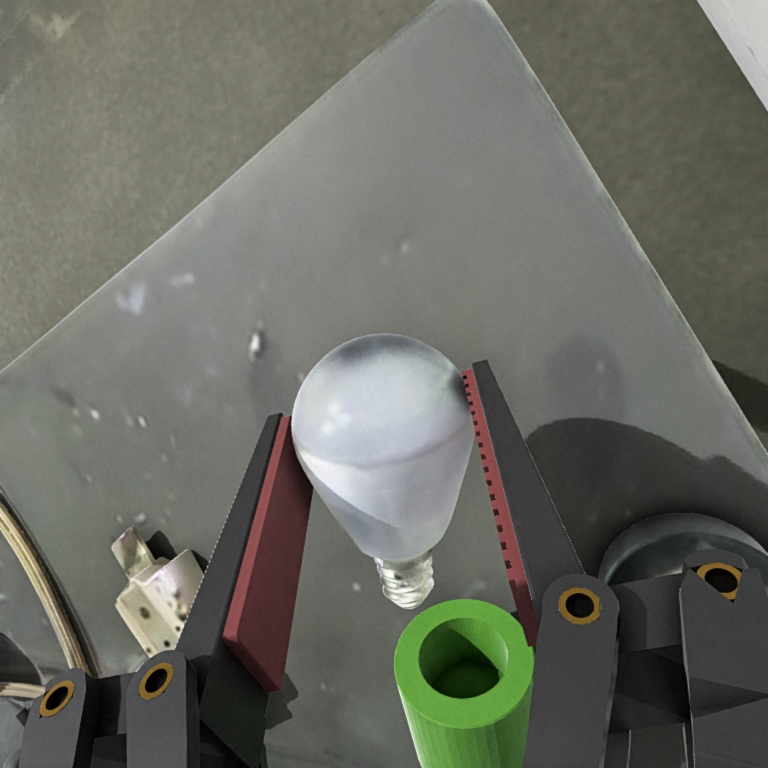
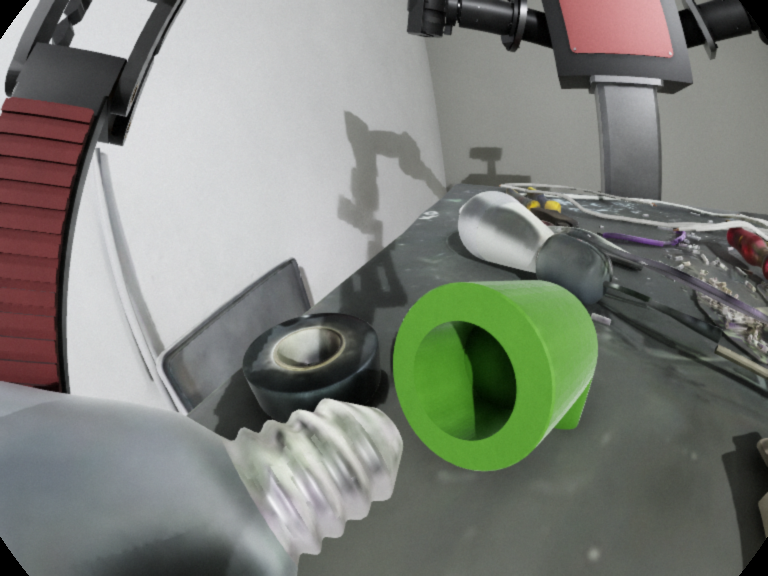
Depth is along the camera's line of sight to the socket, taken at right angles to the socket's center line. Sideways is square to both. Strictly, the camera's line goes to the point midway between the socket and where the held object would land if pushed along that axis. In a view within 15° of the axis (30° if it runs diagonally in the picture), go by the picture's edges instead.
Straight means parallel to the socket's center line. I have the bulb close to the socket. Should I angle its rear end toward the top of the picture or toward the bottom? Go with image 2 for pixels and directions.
Top

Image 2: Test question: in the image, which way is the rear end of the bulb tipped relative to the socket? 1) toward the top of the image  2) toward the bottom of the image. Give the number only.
2

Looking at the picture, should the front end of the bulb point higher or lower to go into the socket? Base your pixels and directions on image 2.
lower

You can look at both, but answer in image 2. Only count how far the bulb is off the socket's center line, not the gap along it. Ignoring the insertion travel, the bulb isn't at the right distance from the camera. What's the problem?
It's too close to the camera.

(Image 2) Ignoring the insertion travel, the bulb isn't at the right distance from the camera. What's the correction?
Move it farther from the camera.

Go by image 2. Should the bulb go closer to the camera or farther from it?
Farther

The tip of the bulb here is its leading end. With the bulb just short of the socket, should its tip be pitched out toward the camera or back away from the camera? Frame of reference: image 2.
Back away from the camera

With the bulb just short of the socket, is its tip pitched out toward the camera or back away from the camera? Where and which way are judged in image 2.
Out toward the camera
